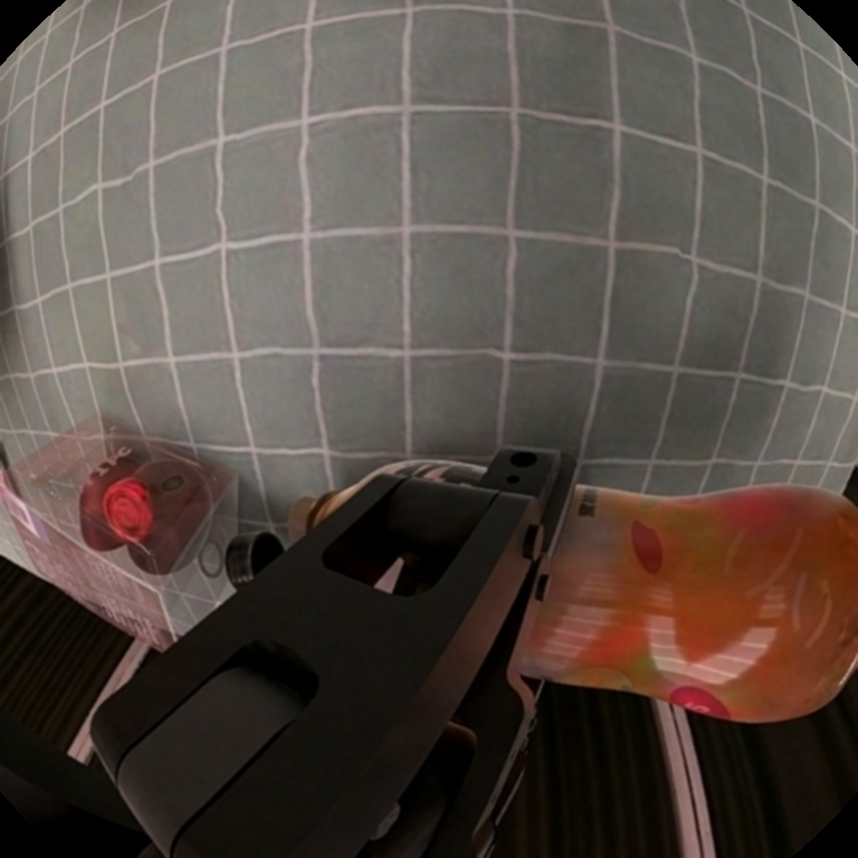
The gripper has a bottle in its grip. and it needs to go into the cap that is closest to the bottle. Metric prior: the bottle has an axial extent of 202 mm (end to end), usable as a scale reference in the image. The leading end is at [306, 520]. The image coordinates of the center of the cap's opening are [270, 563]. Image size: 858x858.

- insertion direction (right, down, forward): [-0.96, 0.22, 0.18]
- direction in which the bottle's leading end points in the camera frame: [-0.88, -0.06, 0.48]
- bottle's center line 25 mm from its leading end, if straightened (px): [358, 512]
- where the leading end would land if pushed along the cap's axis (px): [249, 528]
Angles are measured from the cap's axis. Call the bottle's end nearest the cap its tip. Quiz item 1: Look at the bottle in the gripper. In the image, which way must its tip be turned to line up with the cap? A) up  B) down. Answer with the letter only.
B
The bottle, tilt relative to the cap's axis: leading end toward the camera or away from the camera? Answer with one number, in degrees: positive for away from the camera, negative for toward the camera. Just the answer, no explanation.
14.9
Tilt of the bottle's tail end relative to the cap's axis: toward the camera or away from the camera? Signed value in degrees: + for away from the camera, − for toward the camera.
-14.9
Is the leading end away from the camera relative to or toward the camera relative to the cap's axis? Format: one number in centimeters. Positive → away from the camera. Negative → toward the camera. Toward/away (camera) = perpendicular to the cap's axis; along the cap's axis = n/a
-1.25
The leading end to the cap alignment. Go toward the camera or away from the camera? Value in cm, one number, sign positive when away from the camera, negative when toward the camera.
1.25
